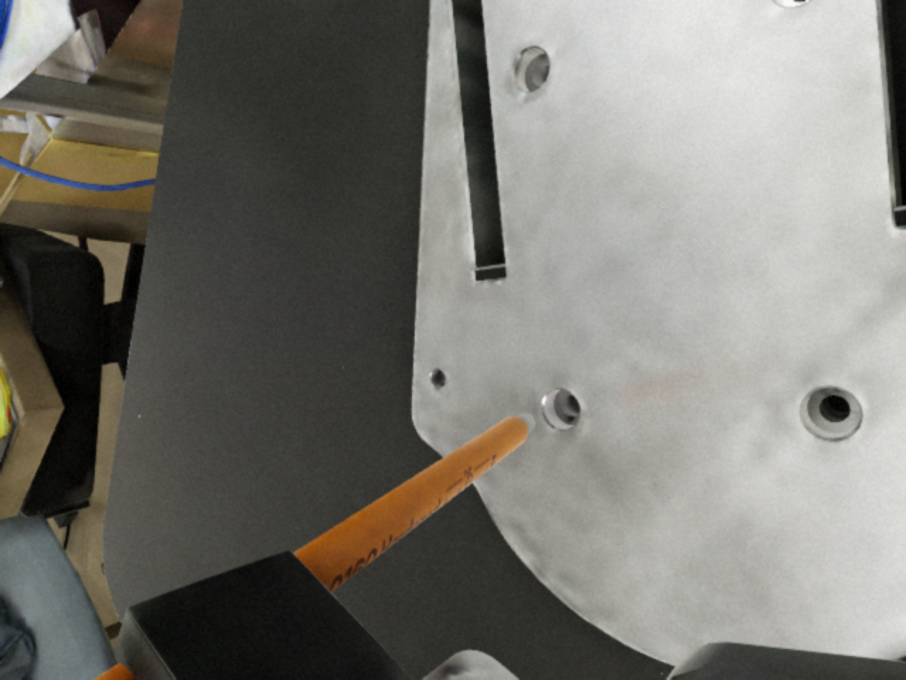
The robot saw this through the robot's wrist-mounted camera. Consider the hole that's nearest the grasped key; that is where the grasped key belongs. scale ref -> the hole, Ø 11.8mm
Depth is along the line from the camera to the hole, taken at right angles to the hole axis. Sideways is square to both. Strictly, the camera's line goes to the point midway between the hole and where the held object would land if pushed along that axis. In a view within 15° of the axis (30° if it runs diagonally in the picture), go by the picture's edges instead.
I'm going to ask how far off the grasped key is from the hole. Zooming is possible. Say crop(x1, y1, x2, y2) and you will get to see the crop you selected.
crop(430, 290, 610, 470)
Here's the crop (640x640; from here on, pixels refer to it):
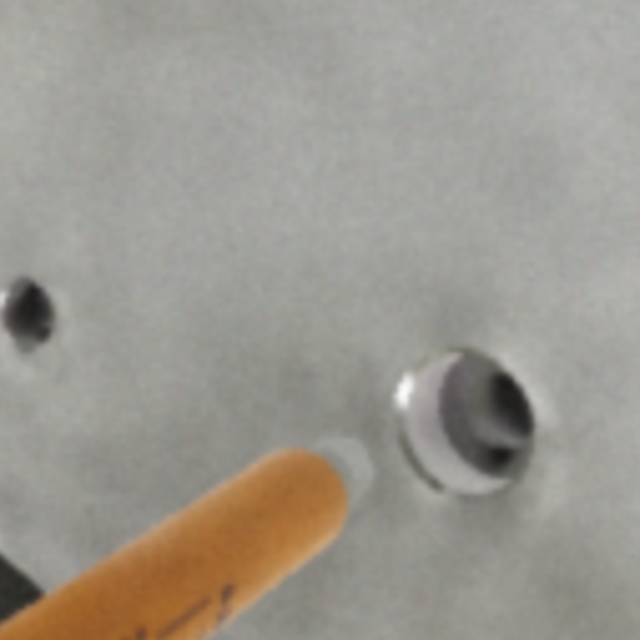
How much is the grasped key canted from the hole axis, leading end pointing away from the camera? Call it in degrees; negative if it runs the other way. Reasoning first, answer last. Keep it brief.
If it were straight, the grasped key would be seen about 33° from end-on
It's seen about 23° from end-on
Its rear end leans 33 - 23 = 10° nearer to the camera, so its leading end points further from the camera
So: +10
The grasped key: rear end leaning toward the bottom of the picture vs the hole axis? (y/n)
Yes
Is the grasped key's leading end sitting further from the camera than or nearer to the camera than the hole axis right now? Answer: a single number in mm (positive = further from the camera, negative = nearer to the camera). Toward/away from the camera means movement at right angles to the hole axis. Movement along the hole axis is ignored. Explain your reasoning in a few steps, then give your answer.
Leading end at [347, 464], hole at [464, 424]
Gap along the axis ≈ 19.1 mm
Pushed straight in, it lands at [464, 422]
Its miss has a component of 1.3 px nearer to the camera
Scale that way ≈ 10.45 px/mm
Offset = 1.3 / 10.45 = 0.1 mm
So: -0.1
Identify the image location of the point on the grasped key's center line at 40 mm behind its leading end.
[144, 608]
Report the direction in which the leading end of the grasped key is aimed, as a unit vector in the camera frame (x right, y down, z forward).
[0.41, -0.11, 0.90]
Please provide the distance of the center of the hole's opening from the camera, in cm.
20.3 cm
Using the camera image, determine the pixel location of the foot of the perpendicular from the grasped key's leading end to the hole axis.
[346, 467]
